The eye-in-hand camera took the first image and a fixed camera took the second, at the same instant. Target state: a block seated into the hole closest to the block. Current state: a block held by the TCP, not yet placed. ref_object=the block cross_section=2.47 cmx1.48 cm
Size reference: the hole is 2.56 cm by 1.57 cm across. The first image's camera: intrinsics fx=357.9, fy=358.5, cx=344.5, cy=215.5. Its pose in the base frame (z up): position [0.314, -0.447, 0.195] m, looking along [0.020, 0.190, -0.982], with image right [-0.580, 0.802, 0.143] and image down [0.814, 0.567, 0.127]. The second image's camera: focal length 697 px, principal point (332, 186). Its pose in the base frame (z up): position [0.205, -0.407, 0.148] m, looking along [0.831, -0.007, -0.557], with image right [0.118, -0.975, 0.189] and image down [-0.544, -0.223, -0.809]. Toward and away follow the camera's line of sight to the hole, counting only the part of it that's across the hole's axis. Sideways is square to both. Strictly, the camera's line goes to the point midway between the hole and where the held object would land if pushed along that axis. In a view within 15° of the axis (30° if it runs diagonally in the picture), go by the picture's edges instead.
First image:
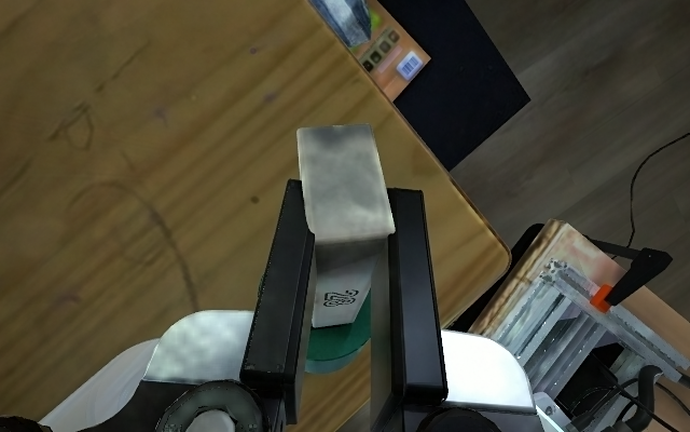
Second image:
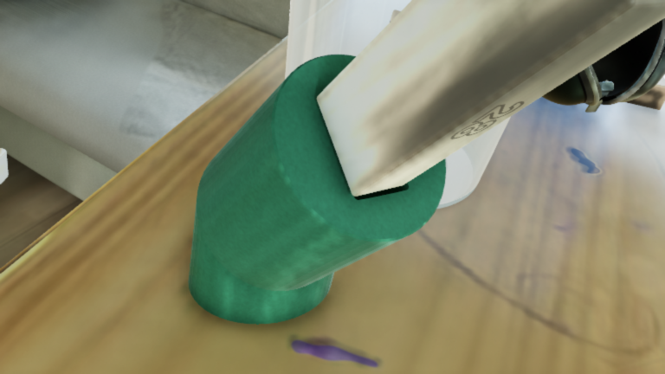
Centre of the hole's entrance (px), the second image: (365, 143)
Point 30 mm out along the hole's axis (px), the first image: (322, 264)
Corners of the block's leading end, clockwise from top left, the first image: (305, 261), (344, 257), (354, 322), (312, 328)
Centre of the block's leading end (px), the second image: (359, 142)
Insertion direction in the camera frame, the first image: [-0.06, 0.47, 0.88]
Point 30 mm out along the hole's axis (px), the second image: (444, 84)
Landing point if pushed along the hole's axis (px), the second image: (356, 144)
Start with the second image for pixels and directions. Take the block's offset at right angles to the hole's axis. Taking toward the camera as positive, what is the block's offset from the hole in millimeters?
2 mm
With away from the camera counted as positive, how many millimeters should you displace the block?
2 mm
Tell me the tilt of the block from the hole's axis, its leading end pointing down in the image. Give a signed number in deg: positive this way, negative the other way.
1
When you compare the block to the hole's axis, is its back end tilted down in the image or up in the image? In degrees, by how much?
Up, 1°
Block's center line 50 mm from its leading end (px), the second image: (506, 22)
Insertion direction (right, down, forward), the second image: [-0.48, 0.33, 0.81]
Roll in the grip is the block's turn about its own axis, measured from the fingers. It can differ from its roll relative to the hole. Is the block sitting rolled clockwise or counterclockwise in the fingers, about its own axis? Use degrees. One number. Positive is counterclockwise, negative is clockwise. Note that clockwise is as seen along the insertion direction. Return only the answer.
13
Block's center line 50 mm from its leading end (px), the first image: (336, 234)
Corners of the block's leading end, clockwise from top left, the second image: (314, 97), (366, 90), (403, 185), (351, 198)
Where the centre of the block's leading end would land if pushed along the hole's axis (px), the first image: (329, 292)
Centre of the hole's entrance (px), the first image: (322, 292)
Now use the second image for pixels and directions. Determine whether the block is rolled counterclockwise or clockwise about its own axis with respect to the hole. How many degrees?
Counterclockwise, 1°
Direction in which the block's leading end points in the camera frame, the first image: [-0.07, 0.46, 0.89]
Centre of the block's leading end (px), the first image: (329, 291)
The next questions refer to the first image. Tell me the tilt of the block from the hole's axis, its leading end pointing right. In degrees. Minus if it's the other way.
0
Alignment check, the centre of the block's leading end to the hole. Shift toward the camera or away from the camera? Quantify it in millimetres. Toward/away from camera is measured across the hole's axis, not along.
0 mm
